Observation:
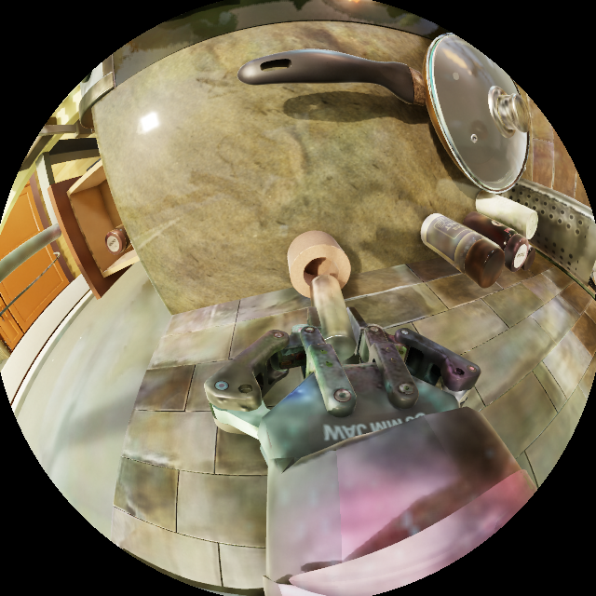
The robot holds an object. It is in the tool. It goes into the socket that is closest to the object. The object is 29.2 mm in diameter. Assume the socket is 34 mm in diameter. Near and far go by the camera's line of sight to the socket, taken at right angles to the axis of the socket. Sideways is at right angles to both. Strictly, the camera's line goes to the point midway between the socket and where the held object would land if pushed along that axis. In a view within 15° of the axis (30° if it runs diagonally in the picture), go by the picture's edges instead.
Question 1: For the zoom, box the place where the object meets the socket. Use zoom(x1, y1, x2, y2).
zoom(270, 230, 420, 380)
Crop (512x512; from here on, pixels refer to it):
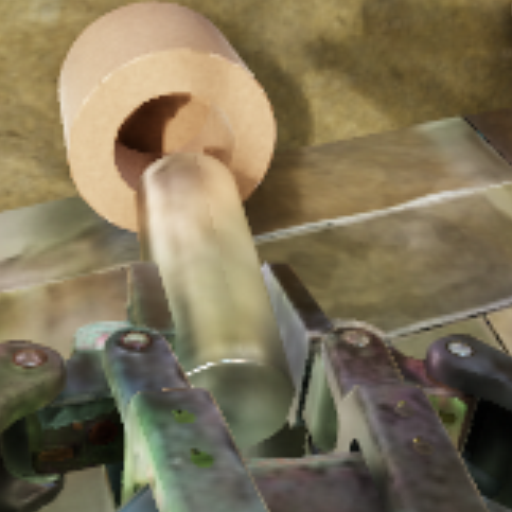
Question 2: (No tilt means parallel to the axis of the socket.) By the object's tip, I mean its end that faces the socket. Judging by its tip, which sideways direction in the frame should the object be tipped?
Left
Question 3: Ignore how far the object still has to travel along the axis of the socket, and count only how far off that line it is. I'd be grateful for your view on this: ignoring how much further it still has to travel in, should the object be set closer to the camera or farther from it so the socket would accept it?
closer
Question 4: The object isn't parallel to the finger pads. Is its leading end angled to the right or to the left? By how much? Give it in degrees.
0.3° right
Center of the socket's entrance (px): (174, 149)
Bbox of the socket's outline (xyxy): [113, 93, 234, 200]
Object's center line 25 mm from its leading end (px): (196, 249)
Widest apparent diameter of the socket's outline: 123 px
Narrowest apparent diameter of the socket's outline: 106 px
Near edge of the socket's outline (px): (154, 97)
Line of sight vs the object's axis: 34.1°
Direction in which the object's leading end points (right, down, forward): [-0.01, -0.59, 0.81]
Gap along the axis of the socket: 1.5 mm
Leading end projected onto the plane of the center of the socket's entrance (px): (184, 192)
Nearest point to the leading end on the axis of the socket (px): (175, 151)
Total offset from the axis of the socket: 14.6 mm
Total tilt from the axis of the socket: 5.4°
